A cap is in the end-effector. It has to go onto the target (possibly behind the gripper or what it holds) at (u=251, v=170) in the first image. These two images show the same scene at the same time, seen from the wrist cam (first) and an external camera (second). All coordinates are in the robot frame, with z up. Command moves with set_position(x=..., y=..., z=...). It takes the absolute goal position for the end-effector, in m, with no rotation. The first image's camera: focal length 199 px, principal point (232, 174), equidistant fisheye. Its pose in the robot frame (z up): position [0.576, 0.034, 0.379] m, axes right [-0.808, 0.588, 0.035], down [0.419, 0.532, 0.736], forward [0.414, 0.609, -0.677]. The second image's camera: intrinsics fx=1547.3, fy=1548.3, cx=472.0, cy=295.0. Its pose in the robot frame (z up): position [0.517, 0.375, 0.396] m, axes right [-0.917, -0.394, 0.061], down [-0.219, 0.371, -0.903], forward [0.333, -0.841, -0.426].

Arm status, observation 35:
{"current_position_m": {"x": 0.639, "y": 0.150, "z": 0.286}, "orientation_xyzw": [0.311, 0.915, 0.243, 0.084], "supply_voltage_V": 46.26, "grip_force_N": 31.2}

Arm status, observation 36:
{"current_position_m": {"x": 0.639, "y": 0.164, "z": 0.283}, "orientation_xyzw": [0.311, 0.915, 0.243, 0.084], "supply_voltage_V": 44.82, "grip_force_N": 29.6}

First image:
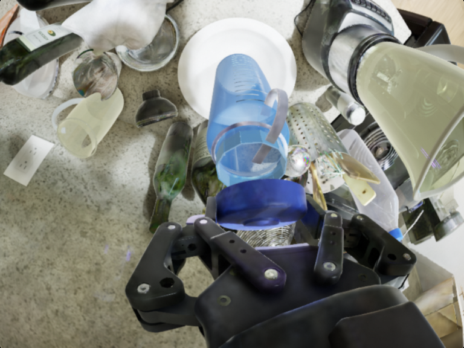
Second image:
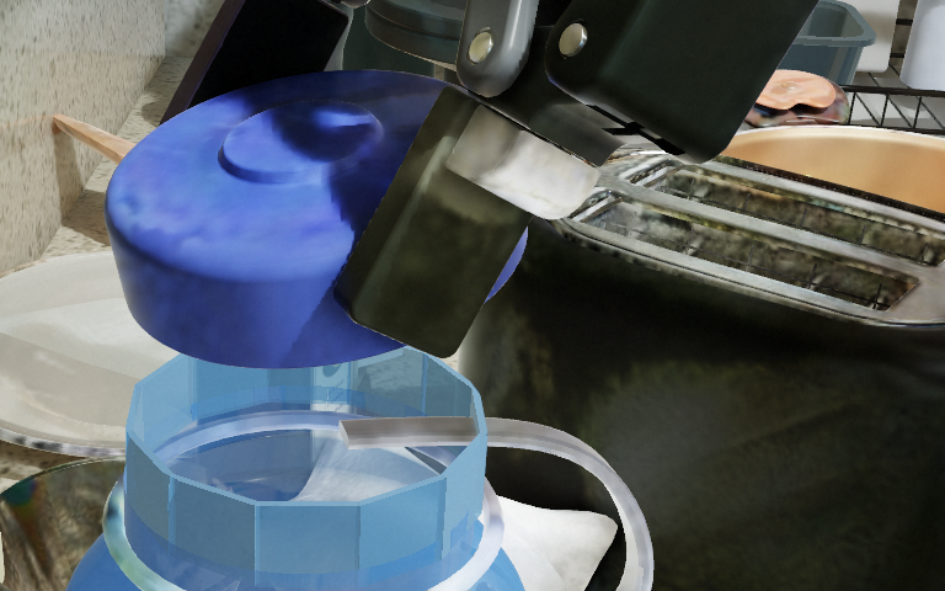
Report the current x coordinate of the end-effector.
0.639 m

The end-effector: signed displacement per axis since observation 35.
{"x": 0.000, "y": 0.014, "z": -0.003}

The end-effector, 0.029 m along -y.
set_position(x=0.639, y=0.135, z=0.283)
